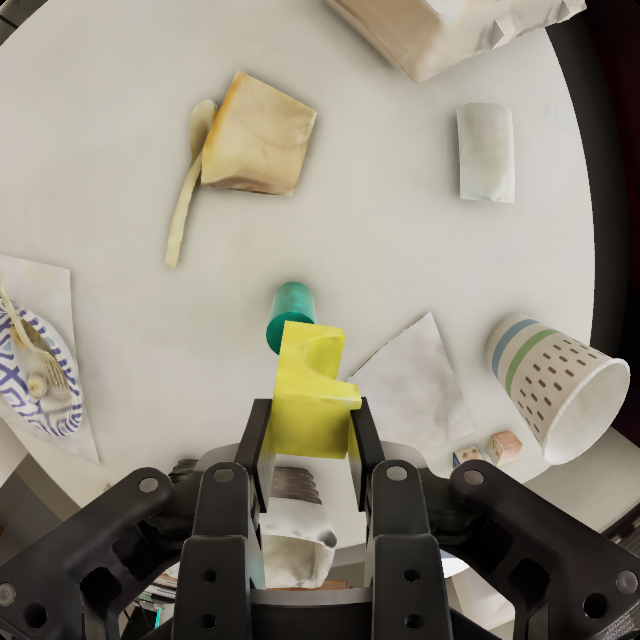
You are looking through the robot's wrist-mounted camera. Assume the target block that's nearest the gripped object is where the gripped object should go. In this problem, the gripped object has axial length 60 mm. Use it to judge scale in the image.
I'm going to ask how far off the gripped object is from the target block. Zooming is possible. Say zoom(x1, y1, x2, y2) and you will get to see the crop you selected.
zoom(190, 290, 370, 470)
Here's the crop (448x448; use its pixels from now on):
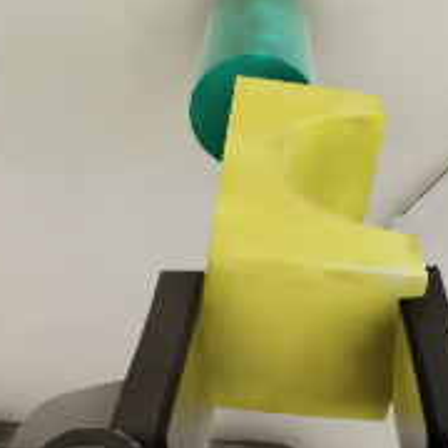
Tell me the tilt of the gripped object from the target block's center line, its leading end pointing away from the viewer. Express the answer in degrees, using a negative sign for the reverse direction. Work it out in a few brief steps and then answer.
If it were straight, the gripped object would be seen about 28° from end-on
It's seen about 28° from end-on
Its back end leans 28 - 28 = 0°
Answer: 0
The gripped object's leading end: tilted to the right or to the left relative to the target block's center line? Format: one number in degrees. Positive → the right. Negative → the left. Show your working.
Leading end at (298, 148)
50 mm back along its center line: (302, 302)
If it were straight, that would be at (308, 303)
The difference has a component of 6.3 px to the left
At about 6.63 px/mm, that's 6.3 / 6.63 = 1.0 mm
Its back end leans asin(1.0 / 50) = 1° that way, so its leading end points to the right
Answer: 1
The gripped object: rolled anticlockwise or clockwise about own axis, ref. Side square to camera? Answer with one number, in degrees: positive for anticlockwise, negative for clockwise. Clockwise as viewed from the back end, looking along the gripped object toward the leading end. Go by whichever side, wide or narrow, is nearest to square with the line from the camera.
-10
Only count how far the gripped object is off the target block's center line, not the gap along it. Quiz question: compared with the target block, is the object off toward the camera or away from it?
Away from it
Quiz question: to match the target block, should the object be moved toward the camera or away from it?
Toward it
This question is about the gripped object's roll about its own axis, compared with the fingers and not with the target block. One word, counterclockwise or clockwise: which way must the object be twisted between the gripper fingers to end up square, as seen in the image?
counterclockwise
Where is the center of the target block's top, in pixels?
(253, 115)
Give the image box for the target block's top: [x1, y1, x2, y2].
[189, 54, 318, 172]
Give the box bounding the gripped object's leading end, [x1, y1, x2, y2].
[221, 74, 381, 215]
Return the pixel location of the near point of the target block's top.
(253, 54)
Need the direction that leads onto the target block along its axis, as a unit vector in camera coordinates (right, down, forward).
[-0.06, -0.38, 0.92]
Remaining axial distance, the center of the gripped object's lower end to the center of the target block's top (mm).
9.3 mm
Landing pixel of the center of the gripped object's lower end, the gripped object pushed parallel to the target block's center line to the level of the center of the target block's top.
(297, 128)
